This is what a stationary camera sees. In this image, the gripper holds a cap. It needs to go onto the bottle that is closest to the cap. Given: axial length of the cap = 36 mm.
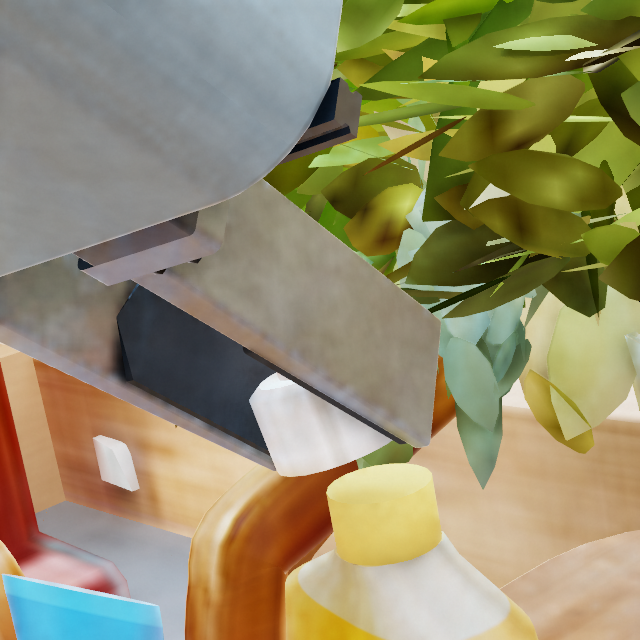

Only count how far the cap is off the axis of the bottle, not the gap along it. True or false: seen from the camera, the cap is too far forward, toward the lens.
True
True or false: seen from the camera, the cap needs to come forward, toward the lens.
False
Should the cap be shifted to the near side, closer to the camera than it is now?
No
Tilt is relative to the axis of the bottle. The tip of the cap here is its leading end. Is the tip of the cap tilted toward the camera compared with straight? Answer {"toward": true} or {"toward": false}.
{"toward": true}
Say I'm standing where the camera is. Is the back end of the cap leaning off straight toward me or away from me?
Away
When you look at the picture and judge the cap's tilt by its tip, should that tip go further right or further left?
The tip should go further left.
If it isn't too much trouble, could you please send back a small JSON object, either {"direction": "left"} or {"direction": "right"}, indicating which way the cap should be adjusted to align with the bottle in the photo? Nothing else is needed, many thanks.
{"direction": "right"}
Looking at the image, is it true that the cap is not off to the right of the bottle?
Yes
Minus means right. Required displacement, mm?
-6.6 mm
